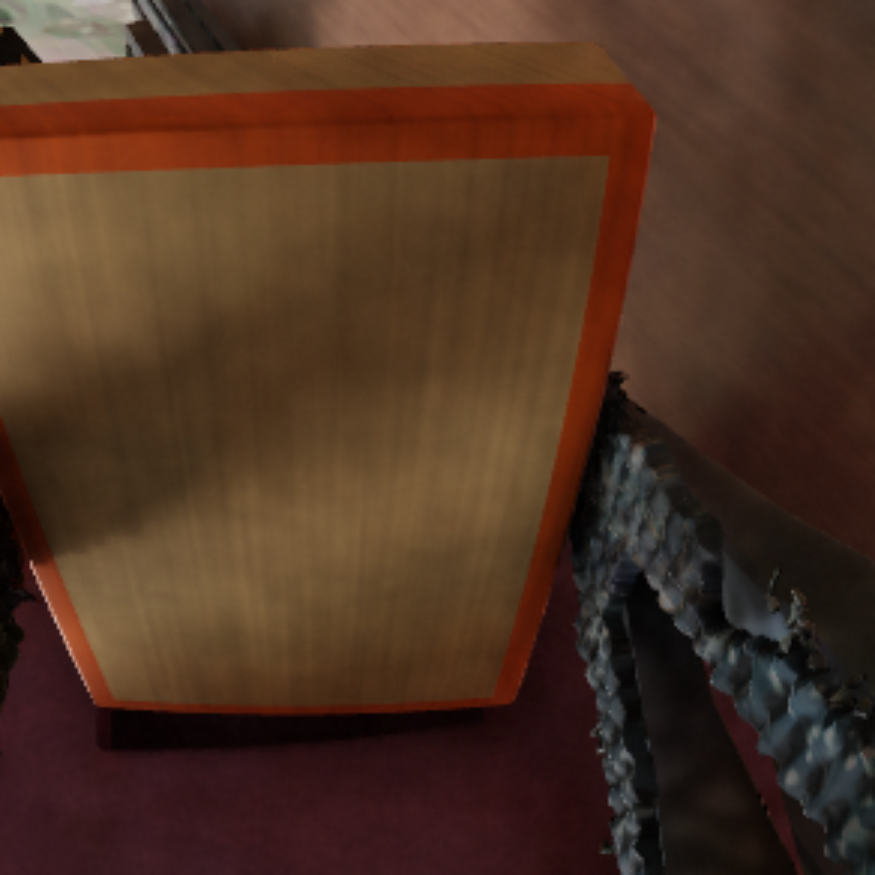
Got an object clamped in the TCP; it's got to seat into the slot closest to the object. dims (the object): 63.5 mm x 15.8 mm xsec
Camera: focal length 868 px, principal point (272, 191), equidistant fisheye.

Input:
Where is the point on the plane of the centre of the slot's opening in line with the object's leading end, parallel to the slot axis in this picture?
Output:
(306, 694)

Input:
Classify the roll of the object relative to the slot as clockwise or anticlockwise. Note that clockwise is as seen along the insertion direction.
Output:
clockwise

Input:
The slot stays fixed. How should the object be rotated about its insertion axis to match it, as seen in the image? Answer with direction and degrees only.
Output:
counterclockwise 5 degrees

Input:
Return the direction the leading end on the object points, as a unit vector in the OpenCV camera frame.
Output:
[0.06, 0.87, 0.49]

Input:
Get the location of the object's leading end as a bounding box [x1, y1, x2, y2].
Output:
[93, 621, 516, 708]

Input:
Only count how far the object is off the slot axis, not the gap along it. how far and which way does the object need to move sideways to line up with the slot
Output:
2.5 mm left

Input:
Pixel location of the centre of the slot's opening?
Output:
(291, 694)

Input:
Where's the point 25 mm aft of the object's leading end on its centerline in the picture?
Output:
(297, 585)

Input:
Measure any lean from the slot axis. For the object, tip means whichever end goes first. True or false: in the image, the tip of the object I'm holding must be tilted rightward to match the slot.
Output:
True

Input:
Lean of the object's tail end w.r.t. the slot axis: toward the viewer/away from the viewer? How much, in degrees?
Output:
11° away

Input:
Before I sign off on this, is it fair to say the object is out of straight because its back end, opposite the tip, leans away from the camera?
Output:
Yes

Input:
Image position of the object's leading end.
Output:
(303, 673)

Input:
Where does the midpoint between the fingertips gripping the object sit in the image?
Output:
(291, 464)

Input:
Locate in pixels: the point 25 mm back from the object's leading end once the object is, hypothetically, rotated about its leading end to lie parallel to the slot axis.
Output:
(295, 616)

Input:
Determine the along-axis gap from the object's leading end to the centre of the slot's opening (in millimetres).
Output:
12.3

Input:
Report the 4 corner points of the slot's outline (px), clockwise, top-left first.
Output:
(99, 655), (477, 624), (495, 719), (96, 750)
